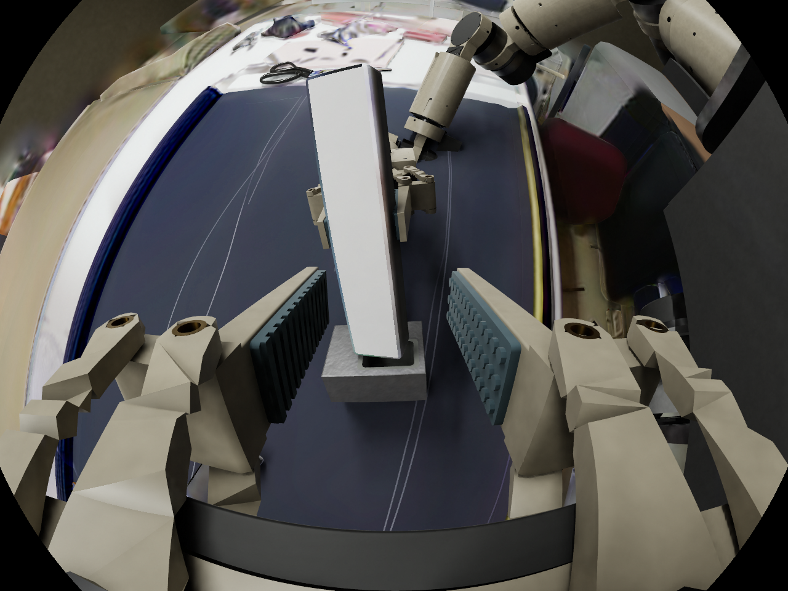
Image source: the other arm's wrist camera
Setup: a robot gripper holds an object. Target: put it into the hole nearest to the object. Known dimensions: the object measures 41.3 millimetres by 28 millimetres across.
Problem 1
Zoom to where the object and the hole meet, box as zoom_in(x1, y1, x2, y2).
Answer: zoom_in(250, 130, 520, 400)
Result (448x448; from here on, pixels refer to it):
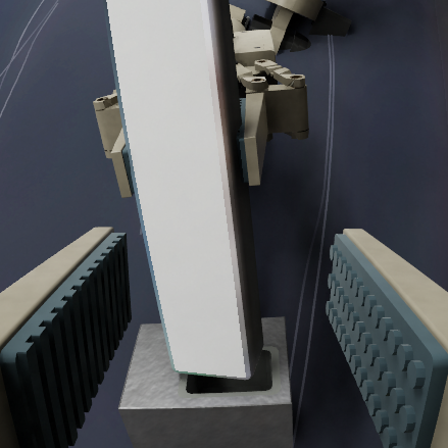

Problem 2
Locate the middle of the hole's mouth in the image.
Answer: [229, 371]

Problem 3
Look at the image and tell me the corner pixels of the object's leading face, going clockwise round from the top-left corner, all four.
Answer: [191, 341], [263, 347], [251, 382], [173, 374]

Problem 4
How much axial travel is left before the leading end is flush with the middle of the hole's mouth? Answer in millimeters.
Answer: 4.2 mm

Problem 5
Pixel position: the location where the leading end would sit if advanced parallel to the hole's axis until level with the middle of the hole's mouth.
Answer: [220, 366]

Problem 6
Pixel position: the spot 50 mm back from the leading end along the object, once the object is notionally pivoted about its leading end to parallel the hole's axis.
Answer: [206, 278]

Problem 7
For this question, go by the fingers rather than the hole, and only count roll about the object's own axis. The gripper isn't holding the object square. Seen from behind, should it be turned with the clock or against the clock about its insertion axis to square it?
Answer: It should be turned against the clock.

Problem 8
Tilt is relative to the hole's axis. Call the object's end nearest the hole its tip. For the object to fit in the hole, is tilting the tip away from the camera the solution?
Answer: Yes

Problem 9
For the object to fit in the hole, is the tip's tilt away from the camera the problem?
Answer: No

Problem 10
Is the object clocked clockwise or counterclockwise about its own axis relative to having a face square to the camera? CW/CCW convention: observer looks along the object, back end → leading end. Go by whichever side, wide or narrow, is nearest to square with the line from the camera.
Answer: Clockwise

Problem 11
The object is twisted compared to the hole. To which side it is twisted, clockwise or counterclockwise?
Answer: Clockwise

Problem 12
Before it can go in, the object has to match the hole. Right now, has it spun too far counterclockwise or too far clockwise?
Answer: clockwise

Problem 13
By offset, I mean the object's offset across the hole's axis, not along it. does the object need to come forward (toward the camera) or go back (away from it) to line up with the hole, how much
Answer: forward, 4.3 mm
